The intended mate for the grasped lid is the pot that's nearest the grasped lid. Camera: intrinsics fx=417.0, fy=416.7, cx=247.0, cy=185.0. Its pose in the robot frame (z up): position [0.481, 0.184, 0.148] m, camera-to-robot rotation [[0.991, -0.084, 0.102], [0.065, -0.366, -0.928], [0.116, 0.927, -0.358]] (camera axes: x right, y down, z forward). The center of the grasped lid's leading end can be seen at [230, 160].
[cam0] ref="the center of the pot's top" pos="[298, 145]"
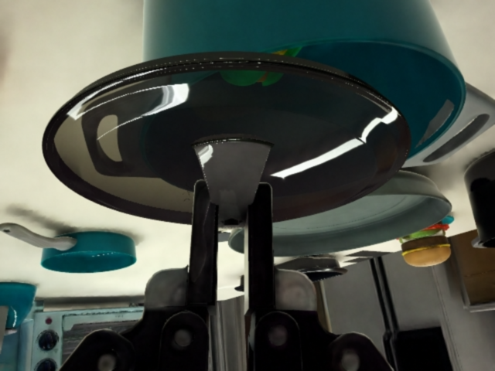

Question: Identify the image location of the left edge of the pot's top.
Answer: [147, 168]
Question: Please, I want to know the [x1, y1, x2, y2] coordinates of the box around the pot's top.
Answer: [139, 40, 467, 199]
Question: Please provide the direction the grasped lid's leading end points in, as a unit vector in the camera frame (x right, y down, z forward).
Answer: [-0.04, -0.92, 0.39]
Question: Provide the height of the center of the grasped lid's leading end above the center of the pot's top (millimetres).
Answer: 7.7 mm
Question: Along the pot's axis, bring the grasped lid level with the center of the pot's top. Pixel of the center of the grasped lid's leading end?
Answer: [227, 140]
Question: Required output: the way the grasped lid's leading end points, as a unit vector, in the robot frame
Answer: [0.08, -0.02, -1.00]
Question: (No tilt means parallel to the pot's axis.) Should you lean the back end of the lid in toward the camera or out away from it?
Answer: away
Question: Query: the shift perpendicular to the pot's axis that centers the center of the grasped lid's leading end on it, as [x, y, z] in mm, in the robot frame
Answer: [26.2, -8.3, 0.0]
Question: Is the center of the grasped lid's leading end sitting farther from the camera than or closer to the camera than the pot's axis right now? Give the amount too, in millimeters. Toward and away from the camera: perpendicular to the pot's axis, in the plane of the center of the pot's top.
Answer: closer, 12.6 mm
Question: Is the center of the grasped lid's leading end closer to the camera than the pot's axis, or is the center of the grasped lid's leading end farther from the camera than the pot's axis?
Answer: closer
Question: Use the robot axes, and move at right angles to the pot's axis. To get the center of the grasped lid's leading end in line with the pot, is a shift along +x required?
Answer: yes
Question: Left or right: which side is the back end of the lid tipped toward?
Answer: Left
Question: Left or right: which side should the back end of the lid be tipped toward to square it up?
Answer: Right
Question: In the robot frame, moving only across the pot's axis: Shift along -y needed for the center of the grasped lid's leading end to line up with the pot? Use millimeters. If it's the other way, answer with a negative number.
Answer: 8.3
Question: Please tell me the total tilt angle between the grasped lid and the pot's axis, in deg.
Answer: 5 degrees
